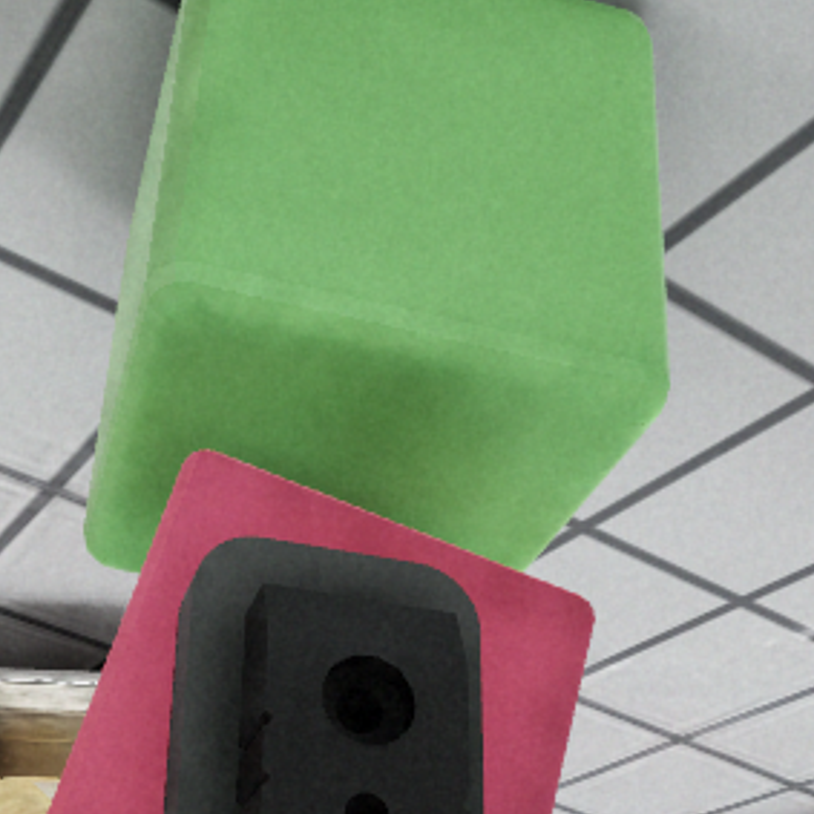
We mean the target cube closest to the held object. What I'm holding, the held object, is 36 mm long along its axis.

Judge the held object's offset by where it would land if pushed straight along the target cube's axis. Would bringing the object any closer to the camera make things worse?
Yes
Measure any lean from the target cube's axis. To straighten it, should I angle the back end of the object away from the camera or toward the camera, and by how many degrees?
Away from the camera, 2 degrees
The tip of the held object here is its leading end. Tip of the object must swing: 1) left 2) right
1
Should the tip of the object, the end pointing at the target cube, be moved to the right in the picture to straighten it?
No
